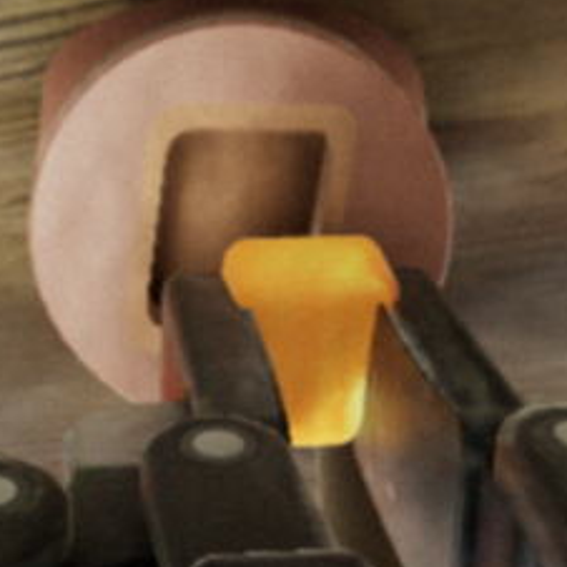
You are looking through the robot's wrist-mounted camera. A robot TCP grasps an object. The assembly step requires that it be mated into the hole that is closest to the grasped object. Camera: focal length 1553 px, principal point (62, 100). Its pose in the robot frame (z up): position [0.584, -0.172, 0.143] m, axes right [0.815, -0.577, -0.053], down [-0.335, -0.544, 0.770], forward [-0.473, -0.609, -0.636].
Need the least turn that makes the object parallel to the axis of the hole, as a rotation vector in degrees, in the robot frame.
[-17, 7, 3]
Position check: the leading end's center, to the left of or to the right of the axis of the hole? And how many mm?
right, 3 mm
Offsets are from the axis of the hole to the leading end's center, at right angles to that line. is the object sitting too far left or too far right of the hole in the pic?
too far right
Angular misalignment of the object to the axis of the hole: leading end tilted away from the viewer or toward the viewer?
toward
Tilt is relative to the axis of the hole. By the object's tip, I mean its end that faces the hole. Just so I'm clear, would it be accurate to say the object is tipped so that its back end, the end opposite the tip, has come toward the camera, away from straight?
No
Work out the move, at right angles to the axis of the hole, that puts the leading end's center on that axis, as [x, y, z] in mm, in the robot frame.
[-1.3, 6.7, -3.9]
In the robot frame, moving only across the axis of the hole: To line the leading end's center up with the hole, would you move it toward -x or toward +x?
-x
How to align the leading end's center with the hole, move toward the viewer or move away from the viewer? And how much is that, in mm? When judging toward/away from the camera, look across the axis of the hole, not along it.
toward, 7 mm
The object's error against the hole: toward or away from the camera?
Away
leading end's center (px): (286, 308)
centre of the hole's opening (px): (239, 231)
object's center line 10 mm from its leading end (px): (302, 367)
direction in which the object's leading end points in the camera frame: [-0.04, -0.48, 0.88]
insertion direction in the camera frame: [0.05, -0.19, 0.98]
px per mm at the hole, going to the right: 8.9
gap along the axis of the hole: 8 mm
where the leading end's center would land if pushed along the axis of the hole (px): (279, 285)
